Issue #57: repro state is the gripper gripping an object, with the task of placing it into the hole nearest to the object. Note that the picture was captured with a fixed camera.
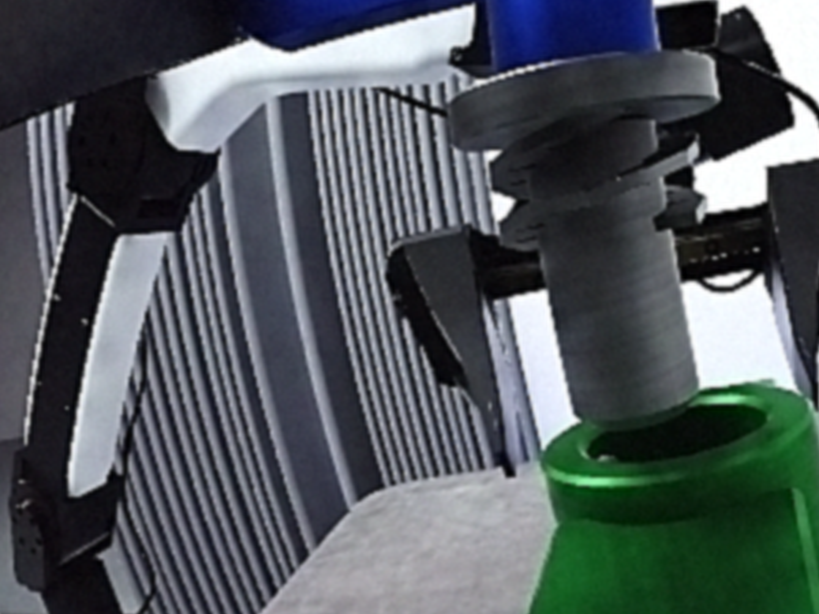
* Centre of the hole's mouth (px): (674, 426)
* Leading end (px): (639, 414)
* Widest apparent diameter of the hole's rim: 187 px
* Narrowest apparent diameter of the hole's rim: 53 px
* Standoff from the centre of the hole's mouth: 5 mm
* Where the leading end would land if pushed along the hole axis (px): (650, 461)
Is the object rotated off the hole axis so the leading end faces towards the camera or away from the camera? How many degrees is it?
Away, 1°
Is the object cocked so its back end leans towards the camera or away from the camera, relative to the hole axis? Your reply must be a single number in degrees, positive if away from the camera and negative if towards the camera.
-1
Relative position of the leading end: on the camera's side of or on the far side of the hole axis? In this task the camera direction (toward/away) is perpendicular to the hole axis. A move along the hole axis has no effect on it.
Camera's side
